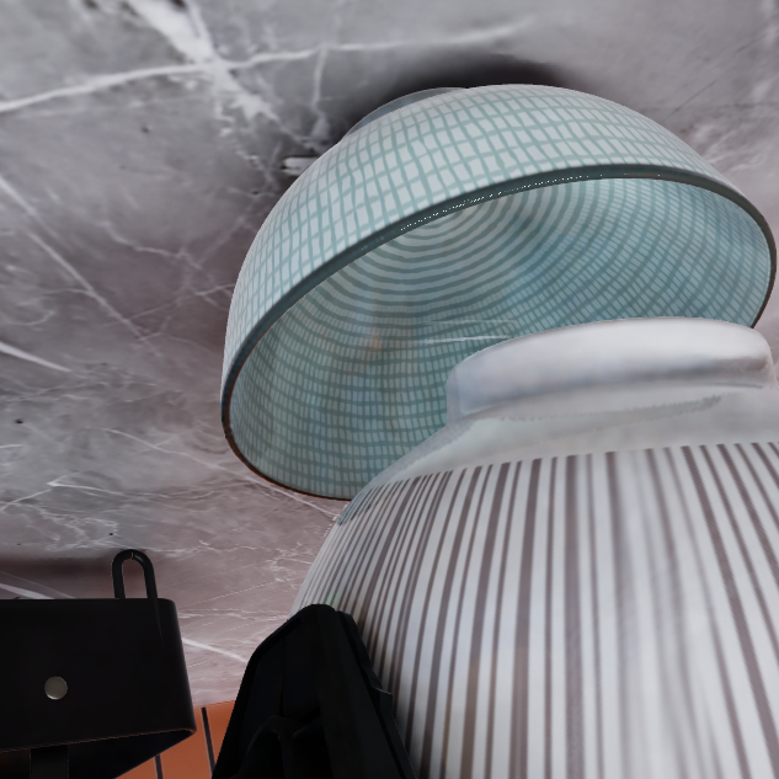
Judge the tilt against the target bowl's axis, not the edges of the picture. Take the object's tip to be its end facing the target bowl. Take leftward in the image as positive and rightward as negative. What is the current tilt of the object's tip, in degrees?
-16°

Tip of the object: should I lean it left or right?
Left.

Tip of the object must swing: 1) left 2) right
1

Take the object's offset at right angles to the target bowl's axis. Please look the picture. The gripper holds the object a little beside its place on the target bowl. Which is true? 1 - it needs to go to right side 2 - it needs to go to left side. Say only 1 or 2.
2

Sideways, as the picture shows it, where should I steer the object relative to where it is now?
Further left

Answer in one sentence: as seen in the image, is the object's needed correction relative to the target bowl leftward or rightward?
Its needed correction is leftward.

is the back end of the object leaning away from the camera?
yes

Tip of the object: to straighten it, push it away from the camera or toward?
Away

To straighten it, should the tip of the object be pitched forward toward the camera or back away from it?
The tip should be pitched back away from the camera.

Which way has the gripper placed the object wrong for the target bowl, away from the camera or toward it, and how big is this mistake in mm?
Toward the camera, 28.5 mm.

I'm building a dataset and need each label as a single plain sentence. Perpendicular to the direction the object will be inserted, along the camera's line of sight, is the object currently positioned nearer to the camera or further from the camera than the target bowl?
It is positioned nearer to the camera.

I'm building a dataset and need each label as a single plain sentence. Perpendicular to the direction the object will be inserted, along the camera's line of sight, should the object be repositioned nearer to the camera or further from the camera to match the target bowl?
It should be repositioned further from the camera.
